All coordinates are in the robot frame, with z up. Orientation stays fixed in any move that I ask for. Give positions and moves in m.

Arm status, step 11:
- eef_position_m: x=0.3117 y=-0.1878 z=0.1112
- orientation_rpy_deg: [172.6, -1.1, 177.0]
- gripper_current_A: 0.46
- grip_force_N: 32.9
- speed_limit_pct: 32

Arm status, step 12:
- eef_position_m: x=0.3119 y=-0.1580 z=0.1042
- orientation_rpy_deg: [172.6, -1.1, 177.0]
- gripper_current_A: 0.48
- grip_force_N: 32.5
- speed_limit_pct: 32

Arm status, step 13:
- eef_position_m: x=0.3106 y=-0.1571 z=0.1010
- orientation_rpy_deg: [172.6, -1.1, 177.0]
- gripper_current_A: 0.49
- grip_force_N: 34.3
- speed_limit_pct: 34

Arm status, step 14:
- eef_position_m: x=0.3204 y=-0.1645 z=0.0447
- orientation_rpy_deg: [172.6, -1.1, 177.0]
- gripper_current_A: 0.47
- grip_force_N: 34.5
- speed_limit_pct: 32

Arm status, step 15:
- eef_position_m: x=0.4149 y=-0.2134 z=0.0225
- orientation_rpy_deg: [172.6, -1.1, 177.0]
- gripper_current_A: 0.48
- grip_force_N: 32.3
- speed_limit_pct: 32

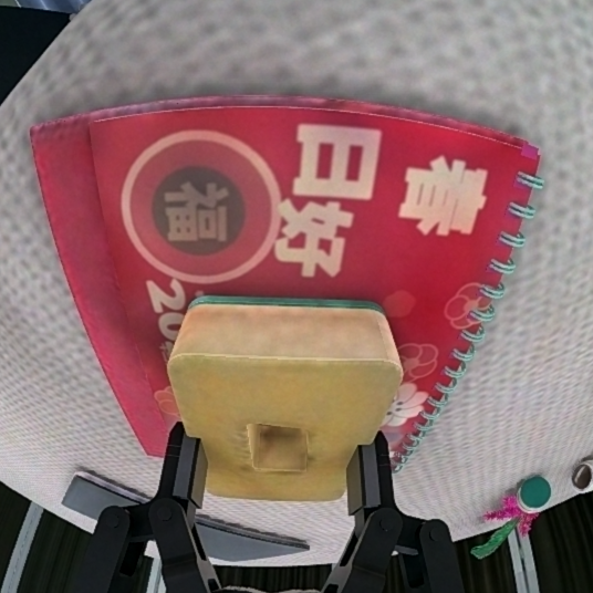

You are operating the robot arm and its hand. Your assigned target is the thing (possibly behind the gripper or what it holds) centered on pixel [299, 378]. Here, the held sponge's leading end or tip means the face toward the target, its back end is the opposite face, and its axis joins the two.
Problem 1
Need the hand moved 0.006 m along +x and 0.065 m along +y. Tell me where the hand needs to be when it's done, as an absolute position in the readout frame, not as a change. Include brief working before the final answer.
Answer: Now at x=0.4149 y=-0.2134 z=0.0225
Move by x=0.0060 y=0.0650 z=0.0000
x: 0.4149 + 0.0060 = 0.4209
y: -0.2134 + 0.0650 = -0.1484
z: 0.0225 + 0.0000 = 0.0225
Answer: x=0.4209 y=-0.1484 z=0.0225
